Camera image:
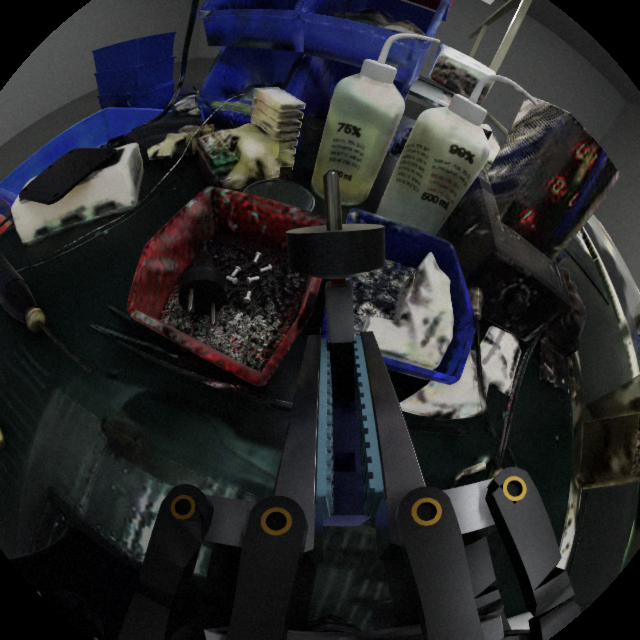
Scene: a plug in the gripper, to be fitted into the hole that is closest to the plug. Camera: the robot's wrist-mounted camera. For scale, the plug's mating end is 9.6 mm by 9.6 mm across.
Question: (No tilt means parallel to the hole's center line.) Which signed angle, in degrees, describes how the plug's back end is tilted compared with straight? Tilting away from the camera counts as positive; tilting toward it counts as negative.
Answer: +13°
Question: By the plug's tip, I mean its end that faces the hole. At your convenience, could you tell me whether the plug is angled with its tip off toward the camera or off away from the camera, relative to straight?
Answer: Toward
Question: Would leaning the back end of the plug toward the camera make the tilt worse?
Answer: No
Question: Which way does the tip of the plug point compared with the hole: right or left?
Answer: Right
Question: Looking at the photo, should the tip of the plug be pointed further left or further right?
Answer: It should be pointed further left.
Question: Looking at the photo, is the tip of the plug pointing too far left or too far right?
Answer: It's pointing too far right.
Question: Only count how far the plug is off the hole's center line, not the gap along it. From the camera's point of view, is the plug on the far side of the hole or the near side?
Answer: The near side
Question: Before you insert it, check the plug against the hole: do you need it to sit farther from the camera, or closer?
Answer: Farther
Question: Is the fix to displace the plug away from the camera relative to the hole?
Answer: Yes
